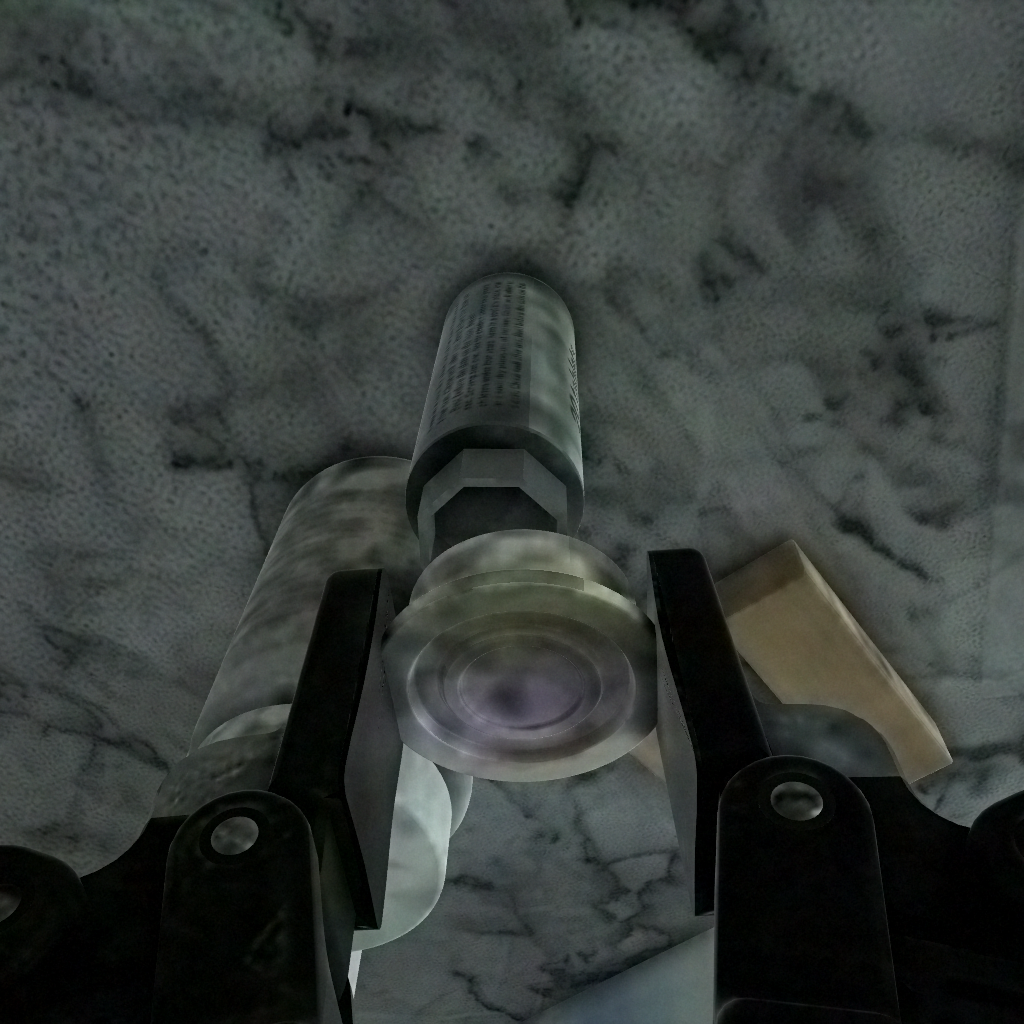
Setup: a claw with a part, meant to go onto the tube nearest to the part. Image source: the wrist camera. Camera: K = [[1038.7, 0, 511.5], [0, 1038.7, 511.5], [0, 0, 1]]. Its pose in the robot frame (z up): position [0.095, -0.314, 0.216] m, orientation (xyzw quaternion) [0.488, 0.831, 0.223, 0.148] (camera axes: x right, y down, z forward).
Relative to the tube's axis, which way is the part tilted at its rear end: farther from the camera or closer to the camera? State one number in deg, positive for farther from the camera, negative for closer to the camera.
8.9
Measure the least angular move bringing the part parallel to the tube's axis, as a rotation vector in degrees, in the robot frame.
[5, -7, 0]
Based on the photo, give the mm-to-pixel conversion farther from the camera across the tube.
5.6
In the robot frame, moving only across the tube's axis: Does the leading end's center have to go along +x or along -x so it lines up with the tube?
+x
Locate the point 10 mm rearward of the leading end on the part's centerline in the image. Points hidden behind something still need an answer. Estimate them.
[521, 673]
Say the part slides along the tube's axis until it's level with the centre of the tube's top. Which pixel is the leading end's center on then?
[525, 513]
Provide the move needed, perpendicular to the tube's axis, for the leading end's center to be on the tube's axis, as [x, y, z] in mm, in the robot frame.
[6.9, -1.8, 0.0]
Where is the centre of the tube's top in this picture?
[492, 542]
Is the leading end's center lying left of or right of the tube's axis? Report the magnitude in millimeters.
5 mm right
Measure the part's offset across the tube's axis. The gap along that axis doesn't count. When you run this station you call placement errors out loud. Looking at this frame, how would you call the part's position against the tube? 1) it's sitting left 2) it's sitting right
2
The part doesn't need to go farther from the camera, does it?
Yes, it does.
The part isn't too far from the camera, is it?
No, it isn't.
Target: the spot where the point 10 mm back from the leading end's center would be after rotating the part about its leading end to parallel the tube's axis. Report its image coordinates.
[520, 664]
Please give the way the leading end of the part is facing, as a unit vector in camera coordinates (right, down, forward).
[0.01, -0.64, 0.77]
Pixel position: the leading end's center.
[522, 613]
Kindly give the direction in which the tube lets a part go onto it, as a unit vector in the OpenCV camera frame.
[0.03, -0.51, 0.86]
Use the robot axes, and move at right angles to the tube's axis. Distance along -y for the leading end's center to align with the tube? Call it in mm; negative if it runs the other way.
2
